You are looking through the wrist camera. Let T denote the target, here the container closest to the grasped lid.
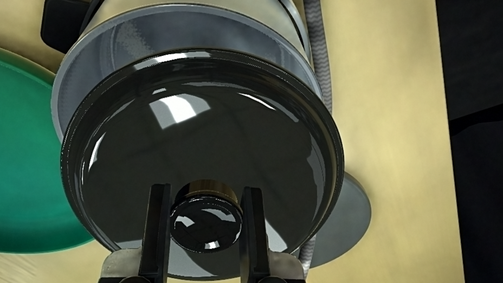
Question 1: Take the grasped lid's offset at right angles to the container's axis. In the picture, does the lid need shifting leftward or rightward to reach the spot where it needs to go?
It needs shifting leftward.
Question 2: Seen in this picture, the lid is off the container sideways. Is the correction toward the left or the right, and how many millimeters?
Toward the left, 7.8 mm
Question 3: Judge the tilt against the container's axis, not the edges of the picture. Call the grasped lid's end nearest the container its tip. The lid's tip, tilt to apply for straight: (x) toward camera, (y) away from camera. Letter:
x
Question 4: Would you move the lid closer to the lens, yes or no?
Yes
